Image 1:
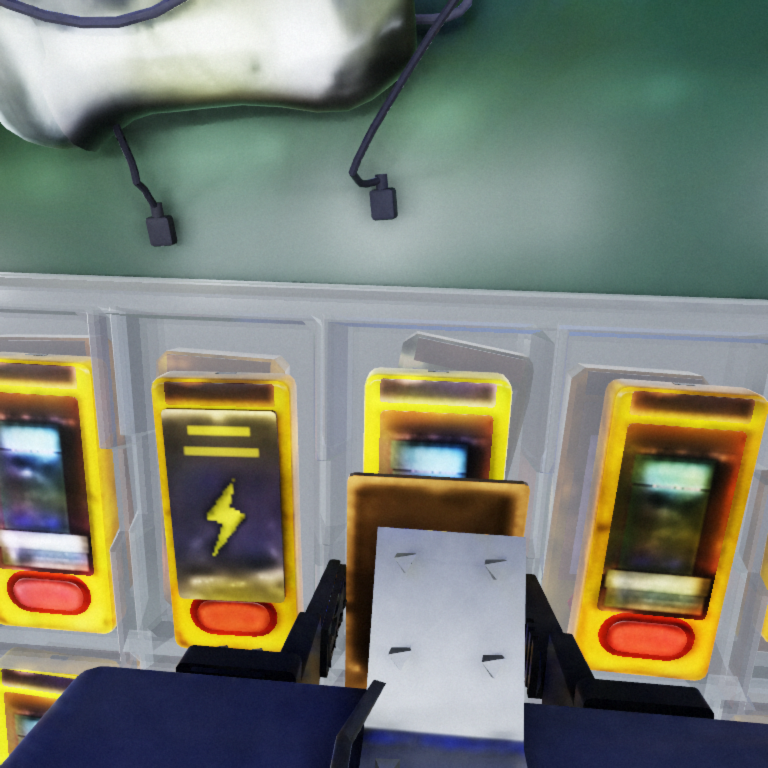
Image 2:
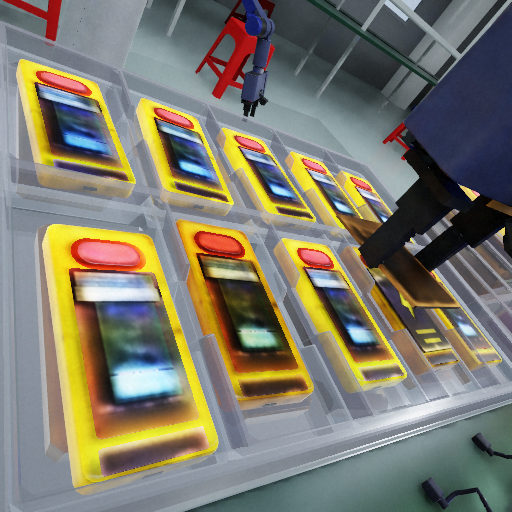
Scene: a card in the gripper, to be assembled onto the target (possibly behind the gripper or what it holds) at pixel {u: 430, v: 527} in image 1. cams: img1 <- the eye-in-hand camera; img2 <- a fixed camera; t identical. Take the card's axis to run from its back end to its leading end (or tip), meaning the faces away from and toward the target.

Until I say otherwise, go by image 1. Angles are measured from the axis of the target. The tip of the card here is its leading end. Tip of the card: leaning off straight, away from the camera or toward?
Toward
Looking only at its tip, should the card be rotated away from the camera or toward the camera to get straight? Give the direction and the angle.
Away from the camera, 5.8°
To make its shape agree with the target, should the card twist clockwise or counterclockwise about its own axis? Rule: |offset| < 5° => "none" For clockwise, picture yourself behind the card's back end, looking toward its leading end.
none
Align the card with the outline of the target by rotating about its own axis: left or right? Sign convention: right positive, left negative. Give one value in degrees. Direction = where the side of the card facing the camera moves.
-0.5
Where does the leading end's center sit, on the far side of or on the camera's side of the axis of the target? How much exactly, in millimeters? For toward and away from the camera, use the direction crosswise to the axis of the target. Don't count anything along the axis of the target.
4 mm to the camera's side
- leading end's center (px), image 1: (430, 594)
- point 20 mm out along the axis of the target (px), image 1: (430, 552)
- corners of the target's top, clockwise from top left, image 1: (364, 373), (513, 380), (489, 663), (358, 653)
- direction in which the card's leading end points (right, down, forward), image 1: [0.05, -0.34, 0.94]
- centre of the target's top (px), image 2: (341, 302)
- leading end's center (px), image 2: (395, 260)
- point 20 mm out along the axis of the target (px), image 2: (359, 286)
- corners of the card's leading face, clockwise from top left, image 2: (335, 215), (381, 225), (459, 309), (413, 308)
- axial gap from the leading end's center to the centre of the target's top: 54 mm
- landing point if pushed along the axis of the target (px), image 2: (344, 306)
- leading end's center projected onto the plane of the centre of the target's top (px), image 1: (429, 517)
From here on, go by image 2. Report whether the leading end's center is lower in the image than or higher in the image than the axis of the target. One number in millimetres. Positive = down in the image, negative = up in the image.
4
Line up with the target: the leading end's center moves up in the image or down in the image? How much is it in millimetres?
4 mm up
